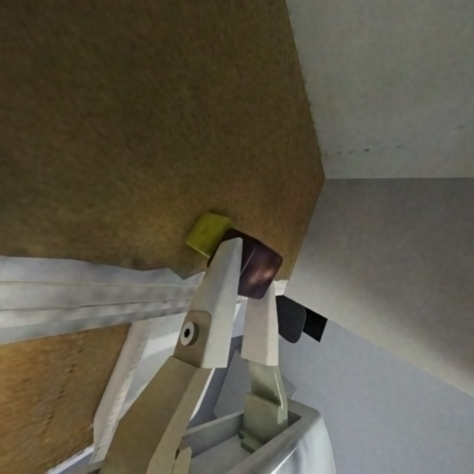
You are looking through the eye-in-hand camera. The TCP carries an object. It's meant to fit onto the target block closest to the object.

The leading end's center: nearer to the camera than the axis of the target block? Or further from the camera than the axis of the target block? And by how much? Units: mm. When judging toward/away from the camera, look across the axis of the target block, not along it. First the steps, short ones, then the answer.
Leading end at (231, 253), target block at (229, 244)
Gap along the axis ≈ 7.3 mm
Pushed straight on, it lands at (225, 250)
Its miss has a component of 1.2 px nearer to the camera
Scale that way ≈ 0.79 px/mm
Offset = 1.2 / 0.79 = 1.5 mm
=> 1.5 mm nearer

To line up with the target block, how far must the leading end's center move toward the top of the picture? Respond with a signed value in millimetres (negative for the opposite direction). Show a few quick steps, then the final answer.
Leading end at (231, 253), target block at (229, 244)
Gap along the axis ≈ 7.3 mm
Pushed straight on, it lands at (225, 250)
Its miss has a component of 6.9 px toward the bottom of the picture
Scale that way ≈ 1.17 px/mm
Offset = 6.9 / 1.17 = 5.9 mm
=> 5.9

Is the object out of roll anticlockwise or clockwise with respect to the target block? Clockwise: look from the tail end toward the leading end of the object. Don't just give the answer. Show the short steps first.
Across its leading end, its midline runs from (220, 271) to (241, 234)
Matched to the target block, that would run from (218, 270) to (243, 236)
So it's rolled about 8° anticlockwise
=> Anticlockwise

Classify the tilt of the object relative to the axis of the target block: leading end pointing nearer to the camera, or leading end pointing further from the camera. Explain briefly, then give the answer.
Leading end at (231, 253)
30 mm back along its center line: (255, 270)
If it were straight, that would be at (261, 266)
The difference has a component of 3.5 px nearer to the camera
At about 0.73 px/mm, that's 3.5 / 0.73 = 4.8 mm
Its tail end leans asin(4.8 / 30) = 9° that way, so its leading end points further from the camera
=> Further

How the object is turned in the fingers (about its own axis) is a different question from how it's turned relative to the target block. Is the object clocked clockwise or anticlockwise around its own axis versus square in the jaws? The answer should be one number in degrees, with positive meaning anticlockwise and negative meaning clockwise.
8

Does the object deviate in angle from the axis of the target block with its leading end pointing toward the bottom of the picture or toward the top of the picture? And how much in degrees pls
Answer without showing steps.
7 degrees up

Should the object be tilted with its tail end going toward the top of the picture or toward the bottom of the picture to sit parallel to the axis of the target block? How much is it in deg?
7 degrees up

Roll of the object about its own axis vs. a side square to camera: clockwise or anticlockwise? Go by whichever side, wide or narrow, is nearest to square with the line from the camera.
Anticlockwise

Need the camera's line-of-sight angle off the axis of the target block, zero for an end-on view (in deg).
47

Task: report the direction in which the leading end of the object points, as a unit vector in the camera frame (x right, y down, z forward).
[-0.56, -0.30, 0.77]
